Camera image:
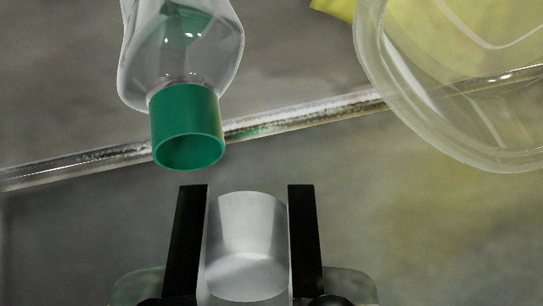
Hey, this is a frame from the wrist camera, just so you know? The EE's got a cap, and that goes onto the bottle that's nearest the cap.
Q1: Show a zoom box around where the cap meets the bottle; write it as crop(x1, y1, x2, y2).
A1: crop(110, 56, 360, 306)
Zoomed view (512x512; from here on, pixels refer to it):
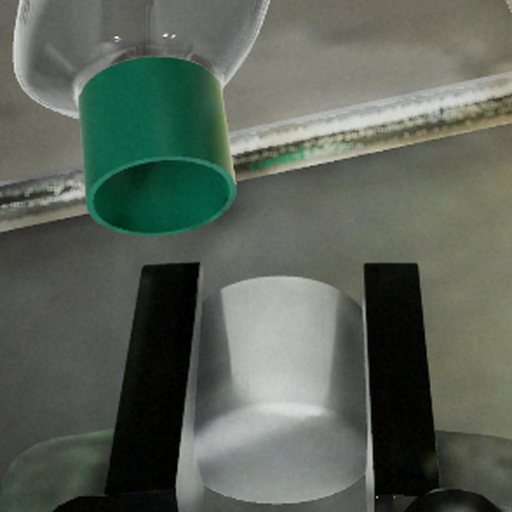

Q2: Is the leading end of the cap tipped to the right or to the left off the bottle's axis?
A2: right

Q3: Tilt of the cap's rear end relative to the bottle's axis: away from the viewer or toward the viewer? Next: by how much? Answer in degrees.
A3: 10° toward

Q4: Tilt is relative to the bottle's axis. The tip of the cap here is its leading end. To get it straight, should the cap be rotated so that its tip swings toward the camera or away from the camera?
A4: Toward the camera
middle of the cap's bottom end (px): (278, 330)
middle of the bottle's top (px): (162, 198)
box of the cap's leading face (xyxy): [188, 274, 367, 380]
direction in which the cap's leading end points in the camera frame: [-0.03, -0.75, 0.66]
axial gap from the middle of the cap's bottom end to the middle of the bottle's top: 22 mm
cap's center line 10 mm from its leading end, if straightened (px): (289, 403)
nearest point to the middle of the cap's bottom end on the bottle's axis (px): (178, 343)
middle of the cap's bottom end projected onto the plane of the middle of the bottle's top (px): (255, 187)
